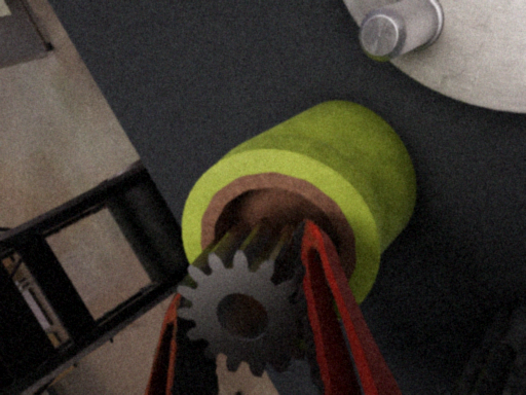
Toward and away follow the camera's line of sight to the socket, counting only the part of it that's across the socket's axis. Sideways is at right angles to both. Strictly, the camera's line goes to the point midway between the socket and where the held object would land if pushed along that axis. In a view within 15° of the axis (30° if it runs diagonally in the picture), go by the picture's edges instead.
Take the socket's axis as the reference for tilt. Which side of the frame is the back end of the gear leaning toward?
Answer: Left

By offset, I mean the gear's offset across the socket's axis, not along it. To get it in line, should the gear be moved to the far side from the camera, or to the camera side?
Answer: To the camera side, 10 mm.

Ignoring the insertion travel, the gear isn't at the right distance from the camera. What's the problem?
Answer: It's too far from the camera.

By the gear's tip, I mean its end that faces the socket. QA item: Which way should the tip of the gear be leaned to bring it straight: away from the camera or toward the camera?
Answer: The tip should be leaned 2° toward the camera.
